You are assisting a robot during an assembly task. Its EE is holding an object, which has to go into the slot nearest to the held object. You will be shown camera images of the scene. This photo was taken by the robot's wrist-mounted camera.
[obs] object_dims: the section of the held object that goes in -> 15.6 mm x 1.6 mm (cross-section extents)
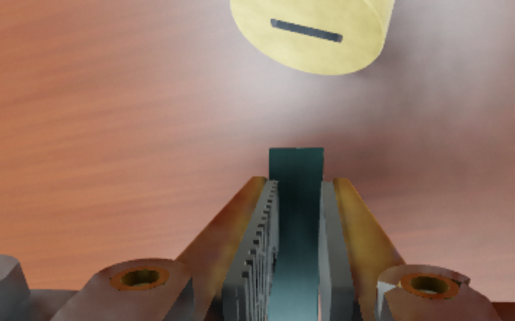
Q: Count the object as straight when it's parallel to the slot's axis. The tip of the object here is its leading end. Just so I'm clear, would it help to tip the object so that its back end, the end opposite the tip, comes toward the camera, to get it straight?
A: Yes
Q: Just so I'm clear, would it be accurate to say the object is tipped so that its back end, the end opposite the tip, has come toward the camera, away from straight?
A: No
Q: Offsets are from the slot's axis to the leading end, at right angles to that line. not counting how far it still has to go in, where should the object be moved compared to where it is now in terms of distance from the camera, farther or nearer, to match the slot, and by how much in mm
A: nearer, 4.1 mm
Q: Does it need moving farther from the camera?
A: No.
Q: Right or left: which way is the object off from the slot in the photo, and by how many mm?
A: Right, 4.8 mm
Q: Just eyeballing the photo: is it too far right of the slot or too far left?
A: It's too far right.
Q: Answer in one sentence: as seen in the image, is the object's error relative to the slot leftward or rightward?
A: Its error is rightward.
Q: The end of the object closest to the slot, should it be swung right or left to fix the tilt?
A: It should be swung right.
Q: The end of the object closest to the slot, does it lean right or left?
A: It leans left.
